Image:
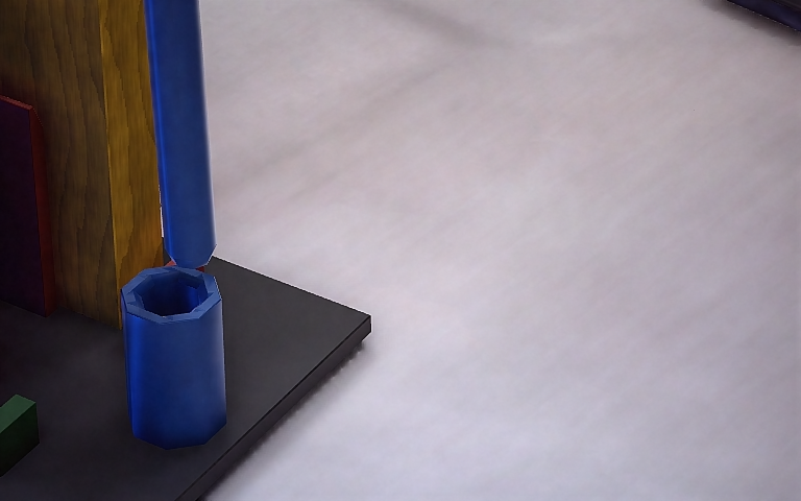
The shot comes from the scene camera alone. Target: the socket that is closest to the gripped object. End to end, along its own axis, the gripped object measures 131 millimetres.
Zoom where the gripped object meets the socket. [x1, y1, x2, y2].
[50, 130, 340, 420]
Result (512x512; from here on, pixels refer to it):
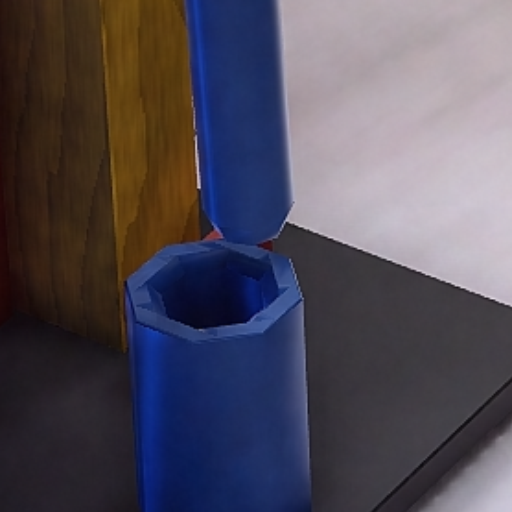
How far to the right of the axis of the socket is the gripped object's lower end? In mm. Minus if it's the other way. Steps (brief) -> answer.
Leading end at [250, 227], socket at [212, 288]
Gap along the axis ≈ 8.9 mm
Pushed straight in, it lands at [253, 295]
Its miss has a component of 40.6 px to the right
Scale that way ≈ 9.44 px/mm
Offset = 40.6 / 9.44 = 4.3 mm
Final answer: 4.3
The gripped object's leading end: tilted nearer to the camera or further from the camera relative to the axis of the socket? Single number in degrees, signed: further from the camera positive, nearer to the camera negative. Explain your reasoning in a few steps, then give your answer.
If it were straight, the gripped object would be seen about 54° from end-on
It's seen about 54° from end-on
Its rear end leans 54 - 54 = 0°
Final answer: 0
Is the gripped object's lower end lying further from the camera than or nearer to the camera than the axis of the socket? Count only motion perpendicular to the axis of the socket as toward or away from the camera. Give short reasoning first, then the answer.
Leading end at [250, 227], socket at [212, 288]
Gap along the axis ≈ 8.9 mm
Pushed straight in, it lands at [253, 295]
Its miss has a component of 9.1 px nearer to the camera
Scale that way ≈ 5.61 px/mm
Offset = 9.1 / 5.61 = 1.6 mm
Final answer: nearer
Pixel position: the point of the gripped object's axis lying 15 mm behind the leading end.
[241, 110]
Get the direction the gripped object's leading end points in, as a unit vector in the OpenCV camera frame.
[0.03, 0.81, 0.59]
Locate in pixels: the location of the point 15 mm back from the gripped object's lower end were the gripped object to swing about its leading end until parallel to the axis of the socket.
[244, 109]
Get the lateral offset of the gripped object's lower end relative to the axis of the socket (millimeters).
4.6 mm
